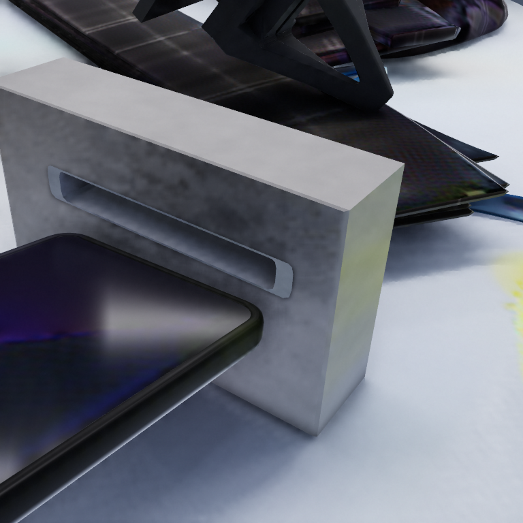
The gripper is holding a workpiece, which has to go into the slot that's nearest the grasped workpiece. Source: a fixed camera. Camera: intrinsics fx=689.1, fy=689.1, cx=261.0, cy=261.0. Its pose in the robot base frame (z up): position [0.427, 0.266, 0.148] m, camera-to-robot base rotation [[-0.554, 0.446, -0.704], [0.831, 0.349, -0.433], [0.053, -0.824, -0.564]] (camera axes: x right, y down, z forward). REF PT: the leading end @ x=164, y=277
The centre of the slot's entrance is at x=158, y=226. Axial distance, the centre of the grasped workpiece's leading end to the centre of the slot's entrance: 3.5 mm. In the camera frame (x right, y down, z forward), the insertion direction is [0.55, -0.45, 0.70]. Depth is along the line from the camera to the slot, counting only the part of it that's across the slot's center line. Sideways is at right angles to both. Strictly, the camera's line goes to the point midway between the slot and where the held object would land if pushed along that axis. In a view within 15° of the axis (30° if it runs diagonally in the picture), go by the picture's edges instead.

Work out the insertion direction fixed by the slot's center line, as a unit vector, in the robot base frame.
[-1.00, 0.00, 0.00]

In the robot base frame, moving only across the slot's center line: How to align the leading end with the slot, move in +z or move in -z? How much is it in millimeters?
+z, 14 mm

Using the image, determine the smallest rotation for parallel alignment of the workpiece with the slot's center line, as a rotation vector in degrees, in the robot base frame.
[0, 8, 1]

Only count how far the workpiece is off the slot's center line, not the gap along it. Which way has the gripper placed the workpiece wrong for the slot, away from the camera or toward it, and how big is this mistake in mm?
Away from the camera, 6 mm.

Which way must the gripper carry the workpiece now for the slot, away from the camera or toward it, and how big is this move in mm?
Toward the camera, 6 mm.

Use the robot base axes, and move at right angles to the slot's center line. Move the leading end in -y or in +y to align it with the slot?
-y

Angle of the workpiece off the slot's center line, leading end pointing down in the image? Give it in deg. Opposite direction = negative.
7

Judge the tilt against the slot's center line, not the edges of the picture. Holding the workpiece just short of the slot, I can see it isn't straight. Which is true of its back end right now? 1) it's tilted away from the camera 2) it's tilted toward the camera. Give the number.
2

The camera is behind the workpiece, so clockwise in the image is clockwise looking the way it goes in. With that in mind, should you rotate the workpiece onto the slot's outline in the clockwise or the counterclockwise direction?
Rotate it in the clockwise direction.

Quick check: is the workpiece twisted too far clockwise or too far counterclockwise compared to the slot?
counterclockwise
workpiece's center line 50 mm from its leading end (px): x=20, y=348
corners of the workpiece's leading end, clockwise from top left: x=79, y=229, x=265, y=305, x=262, y=332, x=80, y=254
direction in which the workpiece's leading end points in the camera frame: [0.56, -0.31, 0.77]
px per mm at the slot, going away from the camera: 2.3
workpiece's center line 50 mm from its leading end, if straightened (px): x=26, y=374
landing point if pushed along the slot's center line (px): x=171, y=271
